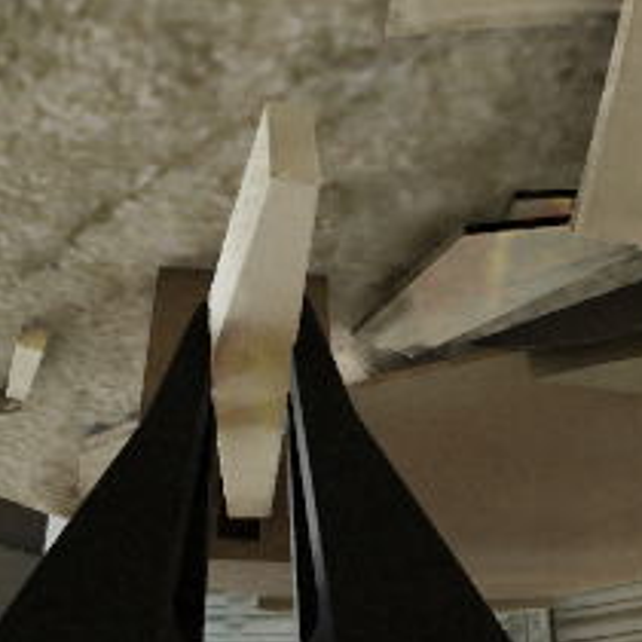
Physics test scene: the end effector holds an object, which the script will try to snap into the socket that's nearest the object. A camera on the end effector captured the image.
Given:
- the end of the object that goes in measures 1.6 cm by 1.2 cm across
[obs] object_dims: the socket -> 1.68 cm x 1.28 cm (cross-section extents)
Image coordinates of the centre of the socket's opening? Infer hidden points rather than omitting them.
[239, 509]
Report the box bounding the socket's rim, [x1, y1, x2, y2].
[214, 479, 264, 540]
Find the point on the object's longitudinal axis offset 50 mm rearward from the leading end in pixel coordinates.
[252, 398]
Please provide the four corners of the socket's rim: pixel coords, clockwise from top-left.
[217, 479], [264, 481], [263, 540], [214, 538]
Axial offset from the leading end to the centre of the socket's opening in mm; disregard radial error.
Can't tell exactly from this far: probably 0 to 6 mm. A closer look would help.
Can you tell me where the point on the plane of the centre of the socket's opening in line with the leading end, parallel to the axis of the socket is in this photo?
[248, 492]
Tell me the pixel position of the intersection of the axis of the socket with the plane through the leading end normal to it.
[239, 507]
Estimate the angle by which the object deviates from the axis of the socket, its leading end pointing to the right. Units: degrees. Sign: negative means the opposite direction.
+0.9
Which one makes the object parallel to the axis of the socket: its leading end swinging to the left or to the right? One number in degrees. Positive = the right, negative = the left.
-0.9
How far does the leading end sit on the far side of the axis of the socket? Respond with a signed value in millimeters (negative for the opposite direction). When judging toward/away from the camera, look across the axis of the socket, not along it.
+5
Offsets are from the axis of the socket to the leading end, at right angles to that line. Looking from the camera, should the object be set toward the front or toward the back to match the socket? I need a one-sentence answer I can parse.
It should be set toward the front.
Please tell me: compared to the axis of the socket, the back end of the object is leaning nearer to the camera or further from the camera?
further
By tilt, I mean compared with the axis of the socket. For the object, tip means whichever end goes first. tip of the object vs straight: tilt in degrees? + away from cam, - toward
-2.0°
